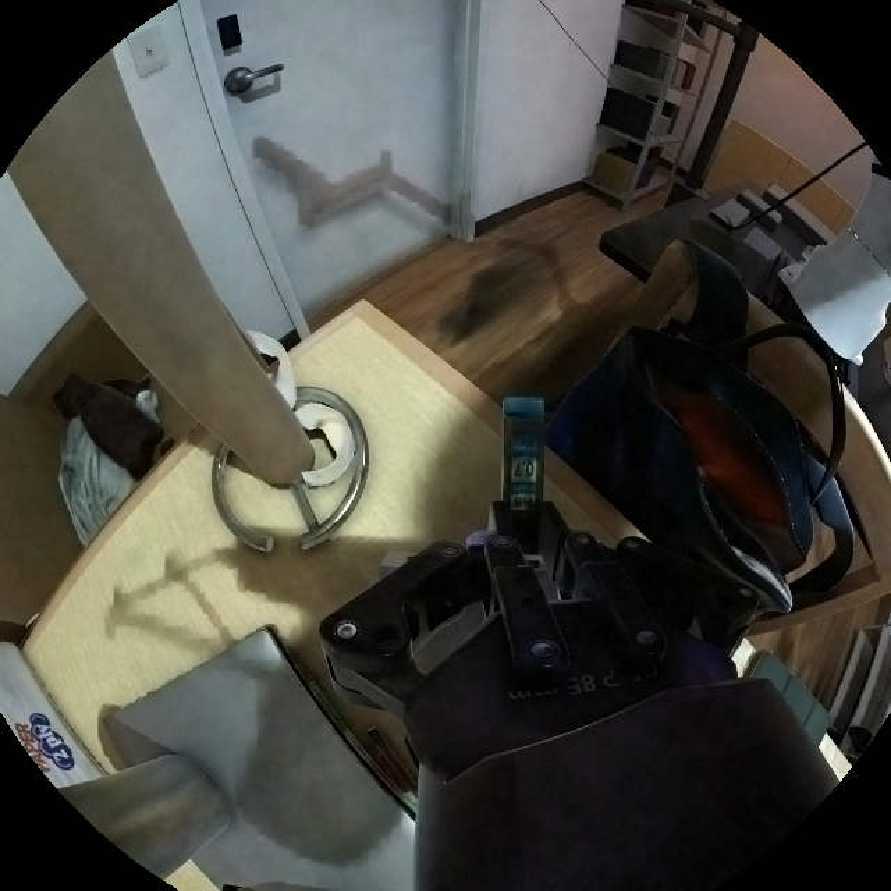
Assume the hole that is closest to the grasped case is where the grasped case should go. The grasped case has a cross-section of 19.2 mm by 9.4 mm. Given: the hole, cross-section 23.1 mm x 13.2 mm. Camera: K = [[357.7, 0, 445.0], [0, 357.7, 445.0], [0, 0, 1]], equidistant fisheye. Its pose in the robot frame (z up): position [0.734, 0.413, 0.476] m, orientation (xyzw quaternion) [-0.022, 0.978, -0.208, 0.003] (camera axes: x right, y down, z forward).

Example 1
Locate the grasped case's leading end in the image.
x=519, y=552

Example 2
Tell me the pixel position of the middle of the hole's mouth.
x=519, y=564

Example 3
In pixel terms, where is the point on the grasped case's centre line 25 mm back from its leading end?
x=521, y=502

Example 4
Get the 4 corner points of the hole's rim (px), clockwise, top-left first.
x=495, y=559, x=539, y=559, x=545, y=568, x=498, y=568

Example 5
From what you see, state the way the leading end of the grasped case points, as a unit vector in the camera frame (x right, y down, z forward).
[-0.01, 1.00, 0.01]

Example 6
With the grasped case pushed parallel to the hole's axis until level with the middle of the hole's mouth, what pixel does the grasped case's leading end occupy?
x=518, y=564

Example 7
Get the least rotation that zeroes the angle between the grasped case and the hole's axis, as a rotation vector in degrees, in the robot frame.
[1, -1, -2]

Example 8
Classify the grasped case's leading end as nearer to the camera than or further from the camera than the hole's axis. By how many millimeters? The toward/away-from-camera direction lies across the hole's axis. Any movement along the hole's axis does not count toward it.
Can't tell exactly from this view: probably between 8.0 mm nearer and 2.0 mm further. I'd look again from closer, or from another side.

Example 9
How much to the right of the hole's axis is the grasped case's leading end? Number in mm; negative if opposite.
-0.7

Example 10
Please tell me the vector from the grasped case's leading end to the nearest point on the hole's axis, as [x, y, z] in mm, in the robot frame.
[-0.8, -0.2, -0.4]

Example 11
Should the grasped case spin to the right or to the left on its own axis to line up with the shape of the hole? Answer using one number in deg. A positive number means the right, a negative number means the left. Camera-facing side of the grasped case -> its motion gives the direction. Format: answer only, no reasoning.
1

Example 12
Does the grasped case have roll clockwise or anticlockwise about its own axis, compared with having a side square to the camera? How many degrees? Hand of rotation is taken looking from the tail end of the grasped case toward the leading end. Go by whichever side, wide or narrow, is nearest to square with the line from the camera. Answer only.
10 degrees anticlockwise

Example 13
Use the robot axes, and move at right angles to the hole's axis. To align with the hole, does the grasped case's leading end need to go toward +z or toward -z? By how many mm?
0.4 mm -z
